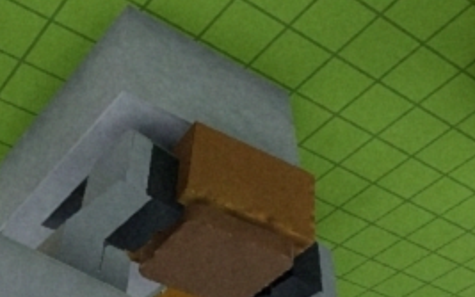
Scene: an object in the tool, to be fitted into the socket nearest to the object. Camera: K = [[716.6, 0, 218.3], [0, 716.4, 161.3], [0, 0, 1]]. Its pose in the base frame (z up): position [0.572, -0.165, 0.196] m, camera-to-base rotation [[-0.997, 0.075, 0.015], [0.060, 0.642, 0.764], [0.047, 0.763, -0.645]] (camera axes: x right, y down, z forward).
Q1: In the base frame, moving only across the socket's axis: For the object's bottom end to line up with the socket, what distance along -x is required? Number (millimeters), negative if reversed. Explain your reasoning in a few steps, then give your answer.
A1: Move right ≈ -23.0 mm, along [-0.99, 0.10, 0.00]
Move to the far side ≈ 17.4 mm, along [0.10, 0.99, 0.00]
x: -23.0 × -0.99 + 17.4 × 0.1 = 24.5 mm
Answer: -24.5

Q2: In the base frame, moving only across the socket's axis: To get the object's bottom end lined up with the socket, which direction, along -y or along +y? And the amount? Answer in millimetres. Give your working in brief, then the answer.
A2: Move right ≈ -23.0 mm, along [-0.99, 0.10, 0.00]
Move to the far side ≈ 17.4 mm, along [0.10, 0.99, 0.00]
y: -23.0 × 0.1 + 17.4 × 0.99 = 14.9 mm
Answer: +y, 14.9 mm

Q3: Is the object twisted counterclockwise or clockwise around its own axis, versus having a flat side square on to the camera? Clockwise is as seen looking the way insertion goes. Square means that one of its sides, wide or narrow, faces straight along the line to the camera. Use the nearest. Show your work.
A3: Across its leading end, its midline runs from (163, 158) to (277, 207)
Square to the camera, that would run from (156, 177) to (288, 190)
So it's rolled about 27° clockwise
Answer: Clockwise

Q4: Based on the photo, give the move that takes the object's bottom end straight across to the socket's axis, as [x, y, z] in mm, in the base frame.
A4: [24.7, 15.0, 0.0]

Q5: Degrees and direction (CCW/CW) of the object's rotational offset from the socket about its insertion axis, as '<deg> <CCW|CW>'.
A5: 7 CCW

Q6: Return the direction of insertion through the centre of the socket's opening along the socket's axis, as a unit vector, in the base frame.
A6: [0.00, 0.00, -1.00]

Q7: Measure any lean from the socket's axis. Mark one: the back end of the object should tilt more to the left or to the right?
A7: right

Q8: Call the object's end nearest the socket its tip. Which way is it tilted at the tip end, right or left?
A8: right

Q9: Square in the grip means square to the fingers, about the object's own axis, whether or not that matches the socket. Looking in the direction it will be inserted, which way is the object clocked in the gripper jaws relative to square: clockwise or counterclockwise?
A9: Counterclockwise

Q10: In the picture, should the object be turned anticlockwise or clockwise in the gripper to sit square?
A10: clockwise

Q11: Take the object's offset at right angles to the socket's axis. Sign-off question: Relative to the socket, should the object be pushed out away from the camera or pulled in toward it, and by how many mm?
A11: Out away from the camera, 17.4 mm

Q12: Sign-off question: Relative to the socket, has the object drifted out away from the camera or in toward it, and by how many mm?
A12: In toward the camera, 17.4 mm

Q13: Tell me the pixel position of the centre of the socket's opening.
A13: (129, 214)

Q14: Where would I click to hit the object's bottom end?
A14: (222, 183)

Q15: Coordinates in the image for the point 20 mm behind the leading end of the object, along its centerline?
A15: (215, 254)

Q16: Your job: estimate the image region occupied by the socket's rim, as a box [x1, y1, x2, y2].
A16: [40, 155, 220, 263]

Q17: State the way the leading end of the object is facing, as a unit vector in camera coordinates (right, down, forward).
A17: [0.08, -0.76, 0.65]

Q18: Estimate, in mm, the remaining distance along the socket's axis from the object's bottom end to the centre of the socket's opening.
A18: 3.9 mm

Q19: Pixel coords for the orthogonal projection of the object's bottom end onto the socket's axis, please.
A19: (129, 227)

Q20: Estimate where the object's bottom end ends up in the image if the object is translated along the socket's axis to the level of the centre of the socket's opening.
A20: (221, 171)
